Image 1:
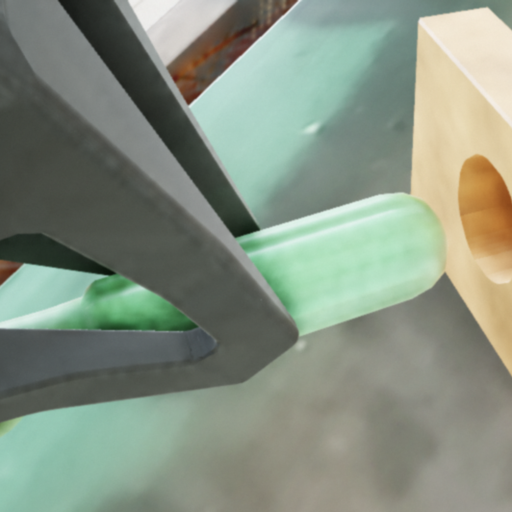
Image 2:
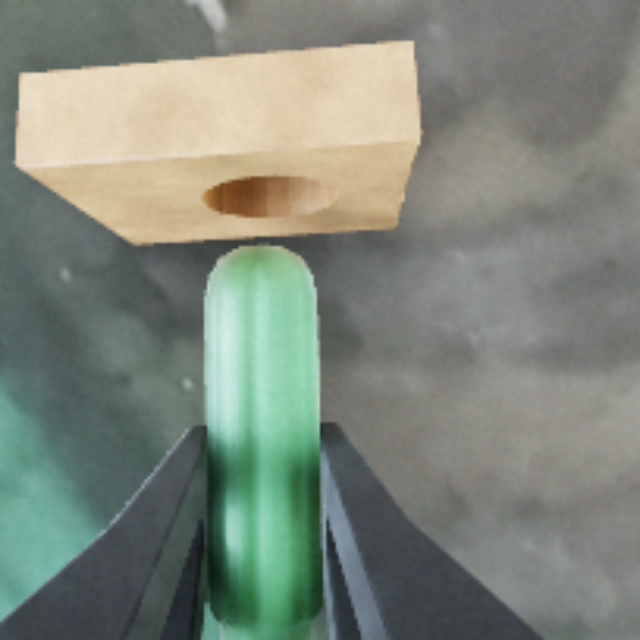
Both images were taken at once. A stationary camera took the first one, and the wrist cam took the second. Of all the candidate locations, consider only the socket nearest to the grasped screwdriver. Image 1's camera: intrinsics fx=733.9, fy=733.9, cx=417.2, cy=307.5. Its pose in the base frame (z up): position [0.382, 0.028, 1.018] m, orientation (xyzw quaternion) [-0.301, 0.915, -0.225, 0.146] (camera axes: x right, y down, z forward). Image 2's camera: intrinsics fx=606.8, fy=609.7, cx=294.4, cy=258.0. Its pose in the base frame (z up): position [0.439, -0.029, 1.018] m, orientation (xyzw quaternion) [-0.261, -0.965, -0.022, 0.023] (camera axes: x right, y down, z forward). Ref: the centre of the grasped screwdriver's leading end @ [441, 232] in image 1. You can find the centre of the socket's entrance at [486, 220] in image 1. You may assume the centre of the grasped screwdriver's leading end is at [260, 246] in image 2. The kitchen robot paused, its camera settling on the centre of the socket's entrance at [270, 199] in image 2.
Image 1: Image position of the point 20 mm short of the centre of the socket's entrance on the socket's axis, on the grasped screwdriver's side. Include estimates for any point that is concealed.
[383, 246]

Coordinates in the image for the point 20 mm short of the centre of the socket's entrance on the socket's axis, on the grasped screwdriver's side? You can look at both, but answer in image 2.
[274, 313]

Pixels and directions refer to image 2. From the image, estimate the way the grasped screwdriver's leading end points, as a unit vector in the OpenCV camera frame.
[-0.03, -0.99, 0.11]

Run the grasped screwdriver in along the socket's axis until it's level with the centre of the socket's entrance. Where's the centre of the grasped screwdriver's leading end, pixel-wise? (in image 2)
[259, 204]

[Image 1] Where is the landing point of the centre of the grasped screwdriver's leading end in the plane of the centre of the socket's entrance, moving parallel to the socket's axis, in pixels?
[479, 222]

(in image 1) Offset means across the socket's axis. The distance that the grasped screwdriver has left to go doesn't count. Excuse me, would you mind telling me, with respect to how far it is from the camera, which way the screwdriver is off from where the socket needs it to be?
Too far from the camera

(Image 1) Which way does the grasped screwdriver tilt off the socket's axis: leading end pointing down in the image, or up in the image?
up

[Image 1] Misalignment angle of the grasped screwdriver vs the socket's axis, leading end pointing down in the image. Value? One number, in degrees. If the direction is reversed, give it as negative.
-3

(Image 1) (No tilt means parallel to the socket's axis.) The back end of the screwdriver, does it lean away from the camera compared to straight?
Yes

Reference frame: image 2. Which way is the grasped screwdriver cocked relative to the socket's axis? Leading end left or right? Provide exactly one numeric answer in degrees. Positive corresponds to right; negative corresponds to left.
1

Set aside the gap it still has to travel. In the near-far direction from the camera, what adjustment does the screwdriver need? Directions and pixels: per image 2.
Move it nearer the camera.

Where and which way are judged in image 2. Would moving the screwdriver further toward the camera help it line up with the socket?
Yes
